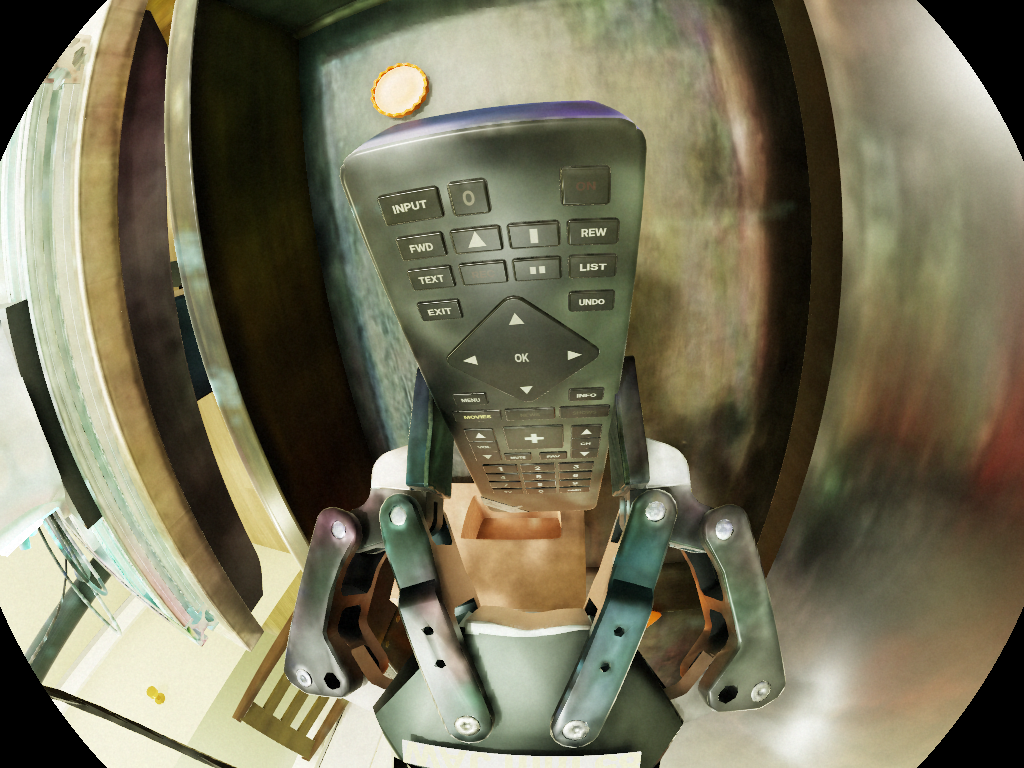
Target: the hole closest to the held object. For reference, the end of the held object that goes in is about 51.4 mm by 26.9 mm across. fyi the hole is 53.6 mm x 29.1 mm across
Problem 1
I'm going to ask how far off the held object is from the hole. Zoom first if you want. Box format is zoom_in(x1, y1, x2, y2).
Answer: zoom_in(210, 140, 800, 730)
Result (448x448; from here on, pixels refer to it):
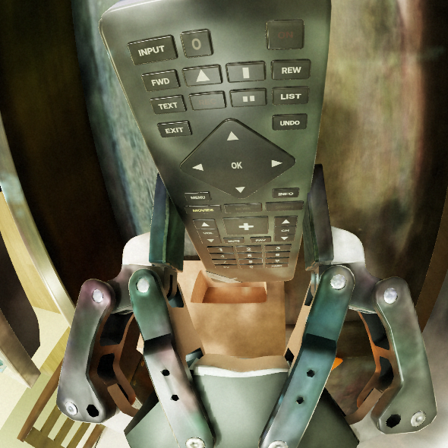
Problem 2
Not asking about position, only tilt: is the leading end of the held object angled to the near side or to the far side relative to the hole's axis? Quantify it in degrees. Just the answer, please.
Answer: far side, 13 deg
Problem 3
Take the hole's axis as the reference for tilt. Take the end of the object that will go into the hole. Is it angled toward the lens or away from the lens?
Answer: Away from the lens
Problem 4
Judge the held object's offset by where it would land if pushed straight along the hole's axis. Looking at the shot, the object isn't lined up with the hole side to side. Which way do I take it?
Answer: Left
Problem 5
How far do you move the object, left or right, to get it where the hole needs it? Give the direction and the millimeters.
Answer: 18 mm left
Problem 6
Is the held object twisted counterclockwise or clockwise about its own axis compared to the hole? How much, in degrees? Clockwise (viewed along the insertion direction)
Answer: counterclockwise, 1 deg
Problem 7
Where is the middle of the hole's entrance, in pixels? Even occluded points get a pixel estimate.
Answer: (229, 285)
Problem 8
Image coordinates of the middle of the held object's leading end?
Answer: (252, 263)
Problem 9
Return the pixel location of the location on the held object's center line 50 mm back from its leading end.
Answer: (247, 226)
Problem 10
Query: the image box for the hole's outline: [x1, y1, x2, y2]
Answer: [191, 268, 266, 303]
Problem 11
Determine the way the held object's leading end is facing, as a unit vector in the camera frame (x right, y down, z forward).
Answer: [0.12, 0.61, 0.78]
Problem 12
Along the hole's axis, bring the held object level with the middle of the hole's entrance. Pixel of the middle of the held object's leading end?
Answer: (255, 282)
